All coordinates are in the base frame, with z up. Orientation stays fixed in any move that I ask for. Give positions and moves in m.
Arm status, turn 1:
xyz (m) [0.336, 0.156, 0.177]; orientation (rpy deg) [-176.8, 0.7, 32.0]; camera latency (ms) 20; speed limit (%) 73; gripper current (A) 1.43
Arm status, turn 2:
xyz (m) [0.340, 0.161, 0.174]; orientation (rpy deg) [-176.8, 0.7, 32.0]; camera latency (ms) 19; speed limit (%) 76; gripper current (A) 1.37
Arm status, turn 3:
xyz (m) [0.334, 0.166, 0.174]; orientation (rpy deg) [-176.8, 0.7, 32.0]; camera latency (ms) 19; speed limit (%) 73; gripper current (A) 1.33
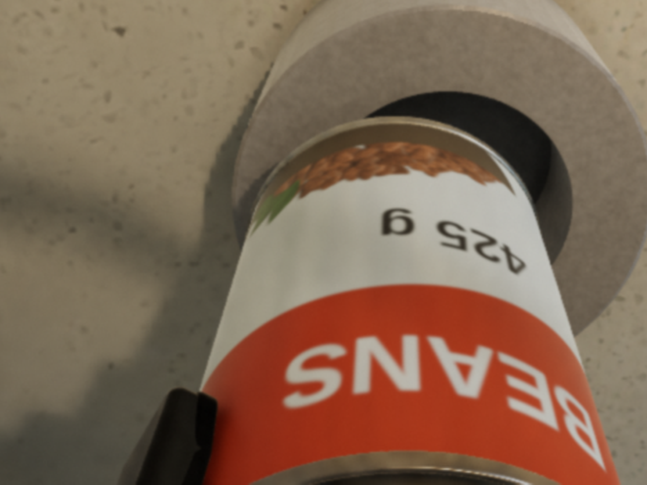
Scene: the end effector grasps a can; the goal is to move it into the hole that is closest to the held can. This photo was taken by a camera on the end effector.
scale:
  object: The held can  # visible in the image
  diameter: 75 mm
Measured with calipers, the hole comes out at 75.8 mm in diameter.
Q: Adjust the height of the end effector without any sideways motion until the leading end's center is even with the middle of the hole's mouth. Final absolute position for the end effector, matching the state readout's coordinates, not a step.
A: [0.334, 0.166, 0.141]
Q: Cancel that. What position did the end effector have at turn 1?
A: [0.336, 0.156, 0.177]
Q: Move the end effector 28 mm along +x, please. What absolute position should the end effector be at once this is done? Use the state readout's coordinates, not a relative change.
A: [0.362, 0.166, 0.174]
